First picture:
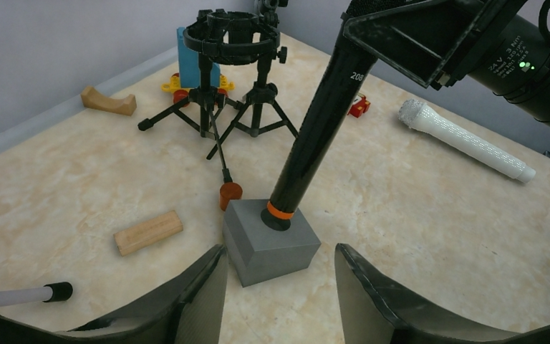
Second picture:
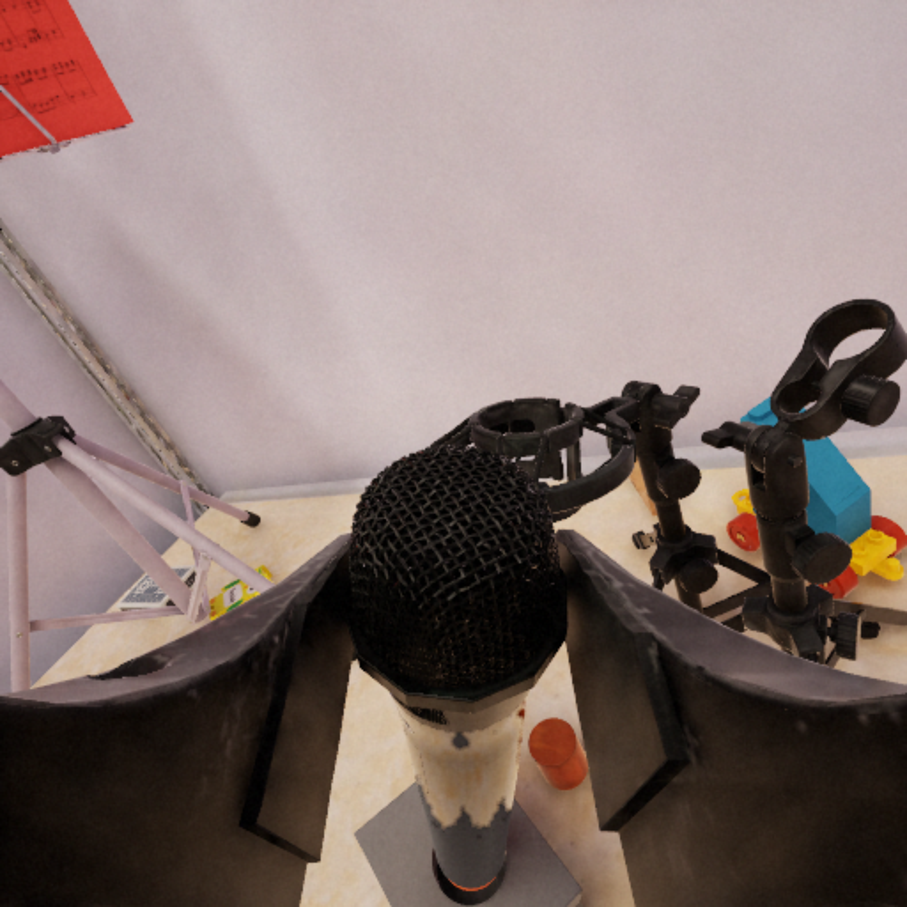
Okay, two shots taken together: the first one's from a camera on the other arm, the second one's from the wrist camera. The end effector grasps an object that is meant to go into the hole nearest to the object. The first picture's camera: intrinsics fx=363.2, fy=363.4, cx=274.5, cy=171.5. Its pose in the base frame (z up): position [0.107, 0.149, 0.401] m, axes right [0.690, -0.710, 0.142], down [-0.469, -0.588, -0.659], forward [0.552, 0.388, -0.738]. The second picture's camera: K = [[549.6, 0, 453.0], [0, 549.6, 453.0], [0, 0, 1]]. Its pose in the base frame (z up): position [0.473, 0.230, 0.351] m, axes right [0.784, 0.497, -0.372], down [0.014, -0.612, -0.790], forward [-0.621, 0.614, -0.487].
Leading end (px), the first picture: (279, 210)
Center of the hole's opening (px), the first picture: (275, 219)
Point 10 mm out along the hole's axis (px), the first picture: (278, 212)
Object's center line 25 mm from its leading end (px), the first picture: (288, 193)
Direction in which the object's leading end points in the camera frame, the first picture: [-0.36, 0.81, 0.47]
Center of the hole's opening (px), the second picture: (469, 857)
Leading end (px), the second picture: (470, 850)
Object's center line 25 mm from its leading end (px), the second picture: (469, 835)
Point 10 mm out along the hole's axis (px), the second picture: (467, 852)
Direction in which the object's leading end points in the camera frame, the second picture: [0.04, 0.75, 0.66]
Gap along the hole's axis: 12.4 mm
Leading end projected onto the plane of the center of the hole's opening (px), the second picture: (472, 857)
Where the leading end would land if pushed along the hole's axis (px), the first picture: (275, 218)
